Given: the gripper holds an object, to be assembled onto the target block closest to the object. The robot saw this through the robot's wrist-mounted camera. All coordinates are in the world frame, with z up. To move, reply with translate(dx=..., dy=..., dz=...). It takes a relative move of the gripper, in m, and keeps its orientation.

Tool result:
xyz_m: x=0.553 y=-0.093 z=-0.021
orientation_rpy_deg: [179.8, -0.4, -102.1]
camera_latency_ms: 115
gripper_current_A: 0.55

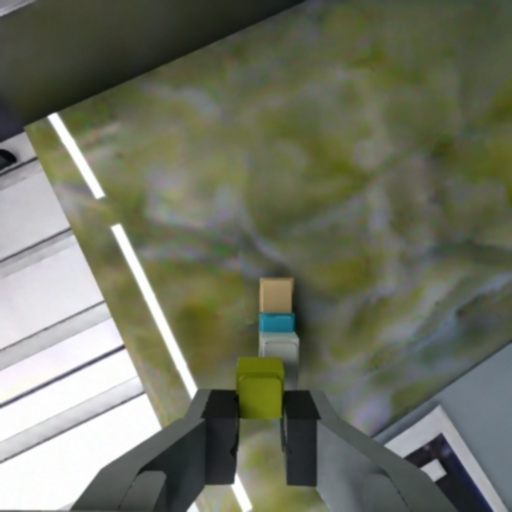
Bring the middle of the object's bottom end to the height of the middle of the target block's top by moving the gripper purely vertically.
translate(dx=0.000, dy=0.000, dz=-0.006)
